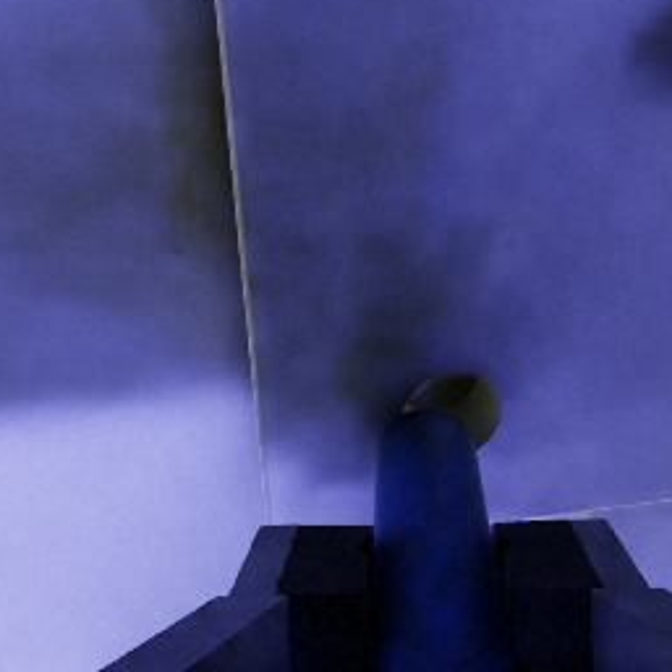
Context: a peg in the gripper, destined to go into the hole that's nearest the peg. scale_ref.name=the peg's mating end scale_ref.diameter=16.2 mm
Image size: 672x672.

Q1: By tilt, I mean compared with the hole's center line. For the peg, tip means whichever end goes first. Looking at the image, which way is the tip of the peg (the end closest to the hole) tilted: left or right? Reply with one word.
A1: right

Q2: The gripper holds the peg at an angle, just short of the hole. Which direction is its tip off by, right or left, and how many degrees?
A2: Right, 8 degrees

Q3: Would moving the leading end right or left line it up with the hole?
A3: right

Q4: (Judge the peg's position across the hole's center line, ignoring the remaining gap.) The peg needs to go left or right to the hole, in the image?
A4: Right

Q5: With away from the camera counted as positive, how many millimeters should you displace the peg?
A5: -2.6 mm

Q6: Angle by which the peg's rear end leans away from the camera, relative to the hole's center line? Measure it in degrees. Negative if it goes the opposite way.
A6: -3
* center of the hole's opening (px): [452, 417]
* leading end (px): [426, 448]
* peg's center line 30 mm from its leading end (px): [434, 613]
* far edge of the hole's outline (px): [463, 456]
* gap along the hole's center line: 0.23 cm
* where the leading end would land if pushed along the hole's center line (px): [424, 439]
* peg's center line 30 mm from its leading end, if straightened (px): [469, 612]
